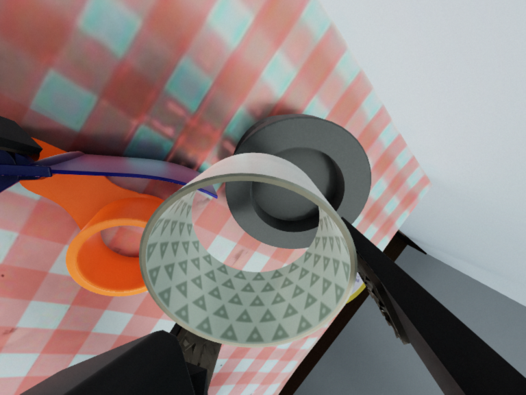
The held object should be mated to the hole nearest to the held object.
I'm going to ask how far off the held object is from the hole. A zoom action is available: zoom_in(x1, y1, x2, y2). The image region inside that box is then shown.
zoom_in(80, 60, 400, 380)
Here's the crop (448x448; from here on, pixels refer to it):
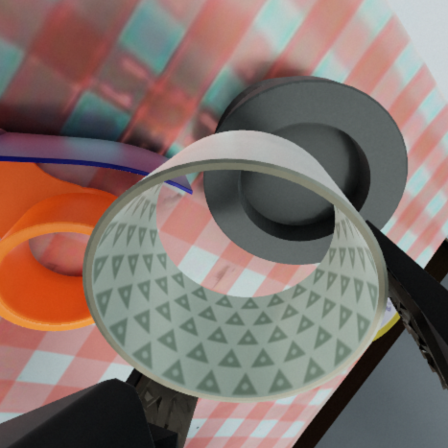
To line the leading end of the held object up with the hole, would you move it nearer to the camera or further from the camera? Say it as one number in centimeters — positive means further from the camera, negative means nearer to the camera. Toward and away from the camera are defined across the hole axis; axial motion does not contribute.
1.52
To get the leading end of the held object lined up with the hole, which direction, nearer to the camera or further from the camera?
further
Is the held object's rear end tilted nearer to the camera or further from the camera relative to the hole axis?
nearer
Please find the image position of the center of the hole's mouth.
(303, 188)
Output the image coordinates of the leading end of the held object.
(244, 226)
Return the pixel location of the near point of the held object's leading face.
(228, 131)
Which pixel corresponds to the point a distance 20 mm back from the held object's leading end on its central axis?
(241, 253)
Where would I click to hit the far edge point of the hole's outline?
(306, 240)
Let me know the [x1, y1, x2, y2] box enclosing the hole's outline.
[238, 122, 370, 241]
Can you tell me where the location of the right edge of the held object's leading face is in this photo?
(341, 216)
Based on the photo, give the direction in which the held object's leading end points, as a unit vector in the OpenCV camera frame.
[0.03, -0.36, 0.93]
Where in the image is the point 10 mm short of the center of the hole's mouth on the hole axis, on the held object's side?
(305, 195)
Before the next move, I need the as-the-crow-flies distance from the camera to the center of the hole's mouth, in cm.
17.1 cm
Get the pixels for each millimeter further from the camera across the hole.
1.4
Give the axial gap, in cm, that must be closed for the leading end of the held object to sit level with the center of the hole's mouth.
5.94 cm
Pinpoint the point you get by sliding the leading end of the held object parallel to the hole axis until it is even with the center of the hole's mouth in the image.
(251, 172)
